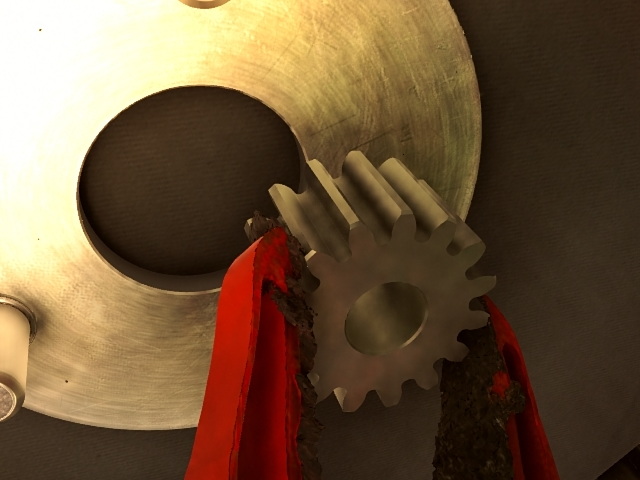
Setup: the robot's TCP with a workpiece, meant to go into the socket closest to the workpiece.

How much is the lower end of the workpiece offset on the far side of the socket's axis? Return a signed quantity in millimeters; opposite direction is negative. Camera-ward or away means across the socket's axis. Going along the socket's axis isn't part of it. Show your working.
Leading end at (341, 247), socket at (199, 197)
Gap along the axis ≈ 25.8 mm
Pushed straight in, it lands at (306, 191)
Its miss has a component of 39.2 px away from the camera
Scale that way ≈ 3.88 px/mm
Offset = 39.2 / 3.88 = 10.1 mm
Answer: +10.1
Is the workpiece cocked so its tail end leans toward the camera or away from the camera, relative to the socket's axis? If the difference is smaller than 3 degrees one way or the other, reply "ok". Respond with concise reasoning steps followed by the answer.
Leading end at (341, 247)
20 mm back along its center line: (376, 302)
If it were straight, that would be at (375, 303)
The difference has a component of 0.1 px away from the camera
At about 4.24 px/mm, that's 0.1 / 4.24 = 0.0 mm
Its tail end leans asin(0.0 / 20) = 0° that way
Answer: ok
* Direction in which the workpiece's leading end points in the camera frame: [-0.29, -0.49, 0.82]
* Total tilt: 1 degree
